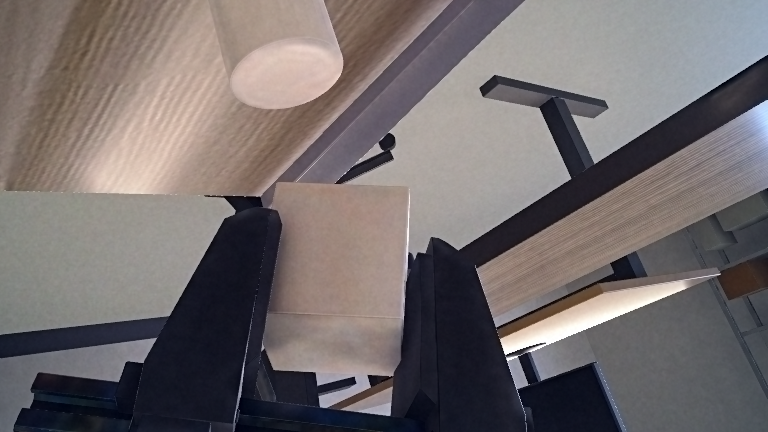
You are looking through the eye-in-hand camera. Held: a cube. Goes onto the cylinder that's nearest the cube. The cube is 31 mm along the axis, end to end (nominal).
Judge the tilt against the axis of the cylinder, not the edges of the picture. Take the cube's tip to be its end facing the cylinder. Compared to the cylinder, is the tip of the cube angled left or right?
Right.

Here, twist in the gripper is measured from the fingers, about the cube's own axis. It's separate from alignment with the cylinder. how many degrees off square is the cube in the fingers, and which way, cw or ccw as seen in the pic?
13° ccw

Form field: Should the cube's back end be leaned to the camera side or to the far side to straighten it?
The back end should be leaned 17° to the far side.

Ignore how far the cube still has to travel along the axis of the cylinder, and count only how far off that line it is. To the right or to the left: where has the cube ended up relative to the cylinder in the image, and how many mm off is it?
To the right, 3 mm

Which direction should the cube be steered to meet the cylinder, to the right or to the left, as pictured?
It should be steered to the left.

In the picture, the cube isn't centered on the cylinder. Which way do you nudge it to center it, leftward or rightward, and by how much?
Leftward, 3 mm
